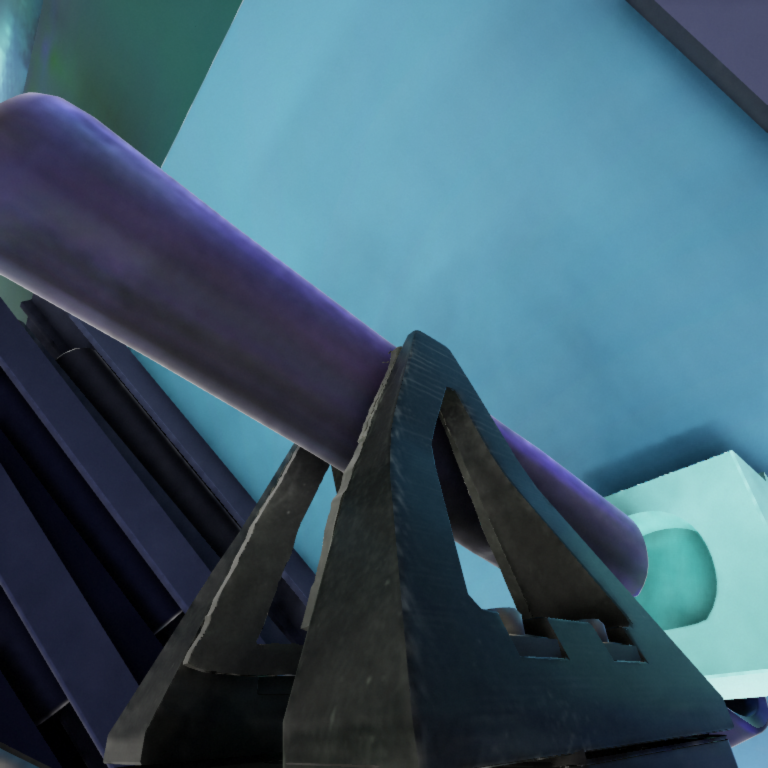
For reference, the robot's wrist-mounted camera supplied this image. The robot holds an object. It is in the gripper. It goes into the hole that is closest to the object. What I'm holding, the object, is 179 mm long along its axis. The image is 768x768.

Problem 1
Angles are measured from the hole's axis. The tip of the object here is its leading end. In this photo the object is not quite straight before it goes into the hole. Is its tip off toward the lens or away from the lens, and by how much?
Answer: Toward the lens, 3°
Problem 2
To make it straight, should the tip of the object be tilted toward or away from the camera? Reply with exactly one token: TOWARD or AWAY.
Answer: AWAY
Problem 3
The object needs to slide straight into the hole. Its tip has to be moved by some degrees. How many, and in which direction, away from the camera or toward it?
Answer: 3 degrees, away from the camera.
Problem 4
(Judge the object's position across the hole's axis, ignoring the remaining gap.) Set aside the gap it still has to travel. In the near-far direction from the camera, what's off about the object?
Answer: It's too far from the camera.
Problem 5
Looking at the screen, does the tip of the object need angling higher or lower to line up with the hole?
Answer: Higher
